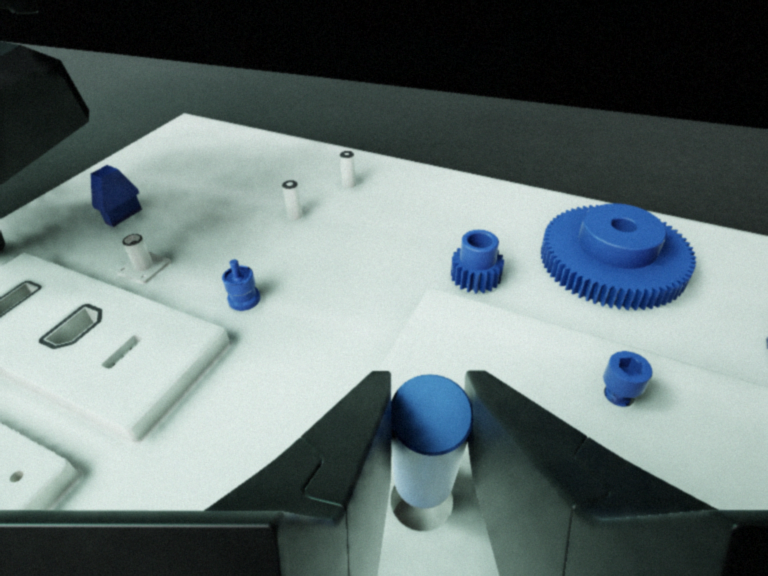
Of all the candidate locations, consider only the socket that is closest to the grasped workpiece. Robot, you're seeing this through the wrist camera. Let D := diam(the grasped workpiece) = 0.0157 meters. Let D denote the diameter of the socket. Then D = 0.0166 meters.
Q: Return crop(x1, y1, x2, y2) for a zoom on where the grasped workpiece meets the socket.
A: crop(210, 210, 560, 560)
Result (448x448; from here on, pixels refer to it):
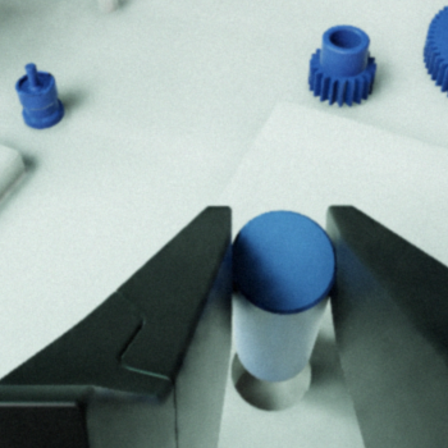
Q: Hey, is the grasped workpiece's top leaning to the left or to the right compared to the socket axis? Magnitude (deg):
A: right, 1 deg
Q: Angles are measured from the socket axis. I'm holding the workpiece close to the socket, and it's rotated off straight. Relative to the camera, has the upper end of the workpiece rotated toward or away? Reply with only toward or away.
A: toward
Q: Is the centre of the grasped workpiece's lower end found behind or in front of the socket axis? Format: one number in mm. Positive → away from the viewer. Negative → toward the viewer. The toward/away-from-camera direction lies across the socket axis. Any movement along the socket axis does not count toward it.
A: 1.6
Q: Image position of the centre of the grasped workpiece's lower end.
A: (273, 342)
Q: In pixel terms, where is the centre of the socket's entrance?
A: (270, 370)
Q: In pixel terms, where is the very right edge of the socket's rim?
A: (310, 373)
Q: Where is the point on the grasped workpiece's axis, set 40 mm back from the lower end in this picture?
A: (281, 279)
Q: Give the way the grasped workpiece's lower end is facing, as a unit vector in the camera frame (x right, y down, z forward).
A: [0.03, 0.55, 0.83]
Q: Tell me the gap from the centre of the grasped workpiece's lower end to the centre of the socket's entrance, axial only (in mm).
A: 9.2 mm
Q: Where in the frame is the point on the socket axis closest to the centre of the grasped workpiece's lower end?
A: (271, 349)
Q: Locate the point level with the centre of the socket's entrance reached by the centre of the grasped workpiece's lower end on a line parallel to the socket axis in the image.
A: (272, 363)
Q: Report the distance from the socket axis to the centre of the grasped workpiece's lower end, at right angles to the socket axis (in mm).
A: 1.6 mm
